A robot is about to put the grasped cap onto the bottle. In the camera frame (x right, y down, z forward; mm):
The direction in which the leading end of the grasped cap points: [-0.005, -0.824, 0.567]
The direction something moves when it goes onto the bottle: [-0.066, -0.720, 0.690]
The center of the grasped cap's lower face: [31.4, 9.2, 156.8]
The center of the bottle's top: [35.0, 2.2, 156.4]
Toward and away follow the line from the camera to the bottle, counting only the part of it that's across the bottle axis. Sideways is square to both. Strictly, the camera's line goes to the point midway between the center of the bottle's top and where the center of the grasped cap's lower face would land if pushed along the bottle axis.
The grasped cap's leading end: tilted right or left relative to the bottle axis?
right

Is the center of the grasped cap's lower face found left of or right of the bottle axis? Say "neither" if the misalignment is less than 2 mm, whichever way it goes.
left

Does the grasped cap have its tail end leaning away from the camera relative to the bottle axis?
yes

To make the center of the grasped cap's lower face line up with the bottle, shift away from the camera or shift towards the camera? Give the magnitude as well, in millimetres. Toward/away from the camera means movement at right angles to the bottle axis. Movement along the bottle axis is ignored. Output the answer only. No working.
towards, 3.6 mm
